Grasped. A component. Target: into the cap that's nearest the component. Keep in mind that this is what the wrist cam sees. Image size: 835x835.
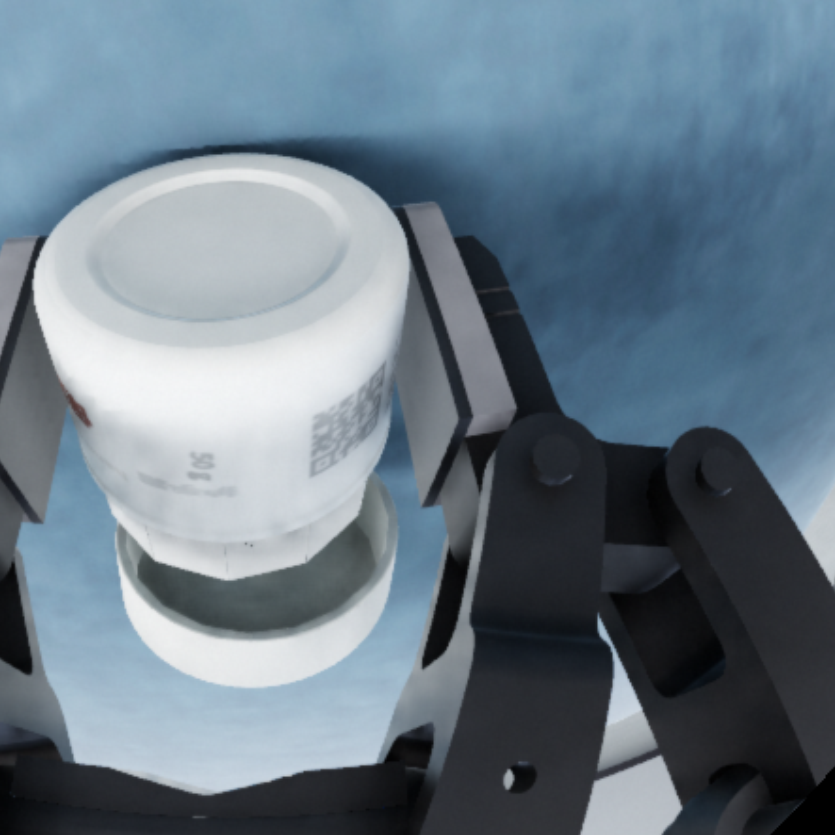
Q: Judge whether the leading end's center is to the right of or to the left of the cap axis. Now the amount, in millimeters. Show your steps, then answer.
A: Leading end at [237, 462], cap at [257, 522]
Gap along the axis ≈ 12.9 mm
Pushed straight in, it lands at [239, 508]
Its miss has a component of 17.6 px to the left
Scale that way ≈ 5.42 px/mm
Offset = 17.6 / 5.42 = 3.2 mm
Final answer: Left, 3.2 mm
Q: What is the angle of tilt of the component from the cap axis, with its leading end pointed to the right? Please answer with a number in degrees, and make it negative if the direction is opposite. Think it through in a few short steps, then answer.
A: Leading end at [237, 462]
30 mm back along its center line: [227, 341]
If it were straight, that would be at [231, 323]
The difference has a component of 4.2 px to the left
At about 6.82 px/mm, that's 4.2 / 6.82 = 0.6 mm
Its back end leans asin(0.6 / 30) = 1° that way, so its leading end points to the right
Final answer: 1
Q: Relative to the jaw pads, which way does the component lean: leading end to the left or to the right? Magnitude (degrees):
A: 0°
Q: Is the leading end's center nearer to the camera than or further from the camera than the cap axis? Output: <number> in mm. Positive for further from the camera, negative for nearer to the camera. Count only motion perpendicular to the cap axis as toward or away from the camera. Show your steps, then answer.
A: Leading end at [237, 462], cap at [257, 522]
Gap along the axis ≈ 12.9 mm
Pushed straight in, it lands at [239, 508]
Its miss has a component of 14.5 px further from the camera
Scale that way ≈ 4.01 px/mm
Offset = 14.5 / 4.01 = 3.6 mm
Final answer: 3.6
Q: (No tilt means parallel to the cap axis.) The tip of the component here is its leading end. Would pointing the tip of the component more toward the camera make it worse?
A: No
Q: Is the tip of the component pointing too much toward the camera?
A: No
